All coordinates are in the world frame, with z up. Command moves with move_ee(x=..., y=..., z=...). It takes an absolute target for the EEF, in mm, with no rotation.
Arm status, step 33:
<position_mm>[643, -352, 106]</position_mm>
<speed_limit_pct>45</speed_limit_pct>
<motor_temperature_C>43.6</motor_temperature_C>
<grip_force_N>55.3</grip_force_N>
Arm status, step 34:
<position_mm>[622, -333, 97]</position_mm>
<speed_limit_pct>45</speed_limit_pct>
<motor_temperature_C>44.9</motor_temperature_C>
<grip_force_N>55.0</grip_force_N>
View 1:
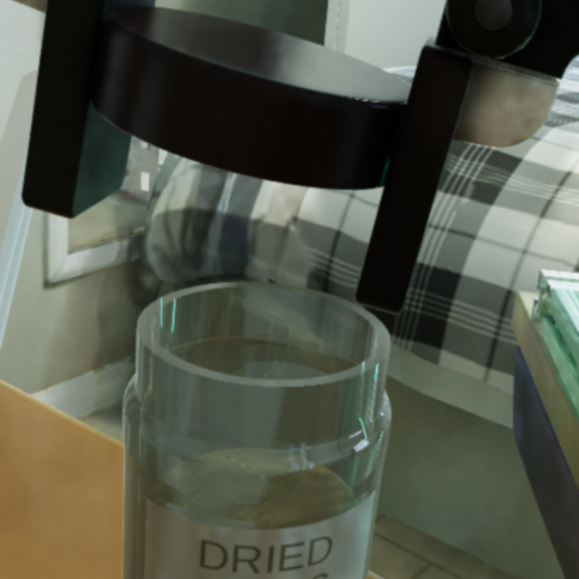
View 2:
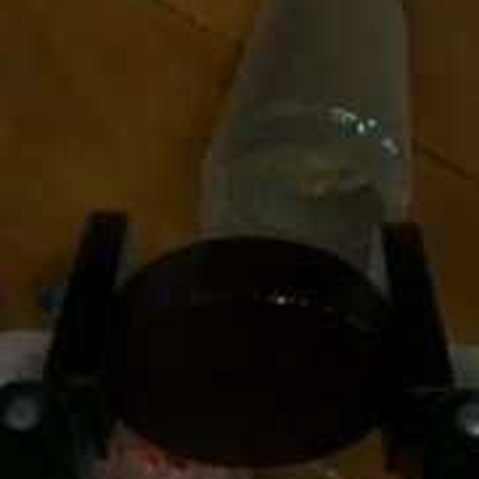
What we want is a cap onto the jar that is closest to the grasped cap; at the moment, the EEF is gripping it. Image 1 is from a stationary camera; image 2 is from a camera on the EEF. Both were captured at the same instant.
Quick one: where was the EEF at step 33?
[643, -352, 106]
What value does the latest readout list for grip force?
55.0 N
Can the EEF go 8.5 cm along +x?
move_ee(x=707, y=-333, z=97)
